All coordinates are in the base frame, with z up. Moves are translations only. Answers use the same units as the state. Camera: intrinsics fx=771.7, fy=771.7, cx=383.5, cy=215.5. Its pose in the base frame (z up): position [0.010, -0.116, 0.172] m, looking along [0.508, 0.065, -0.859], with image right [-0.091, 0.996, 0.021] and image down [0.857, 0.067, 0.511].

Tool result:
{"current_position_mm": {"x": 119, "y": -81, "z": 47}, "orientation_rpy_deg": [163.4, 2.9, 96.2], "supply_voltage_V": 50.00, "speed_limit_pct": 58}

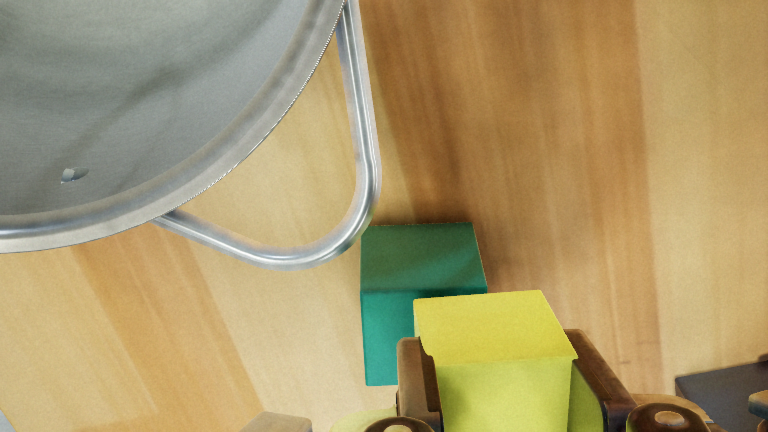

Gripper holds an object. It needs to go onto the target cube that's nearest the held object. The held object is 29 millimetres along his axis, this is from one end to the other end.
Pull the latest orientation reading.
[163.4, 2.9, 96.2]
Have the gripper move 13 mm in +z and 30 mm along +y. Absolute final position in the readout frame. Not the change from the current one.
{"x": 119, "y": -51, "z": 60}
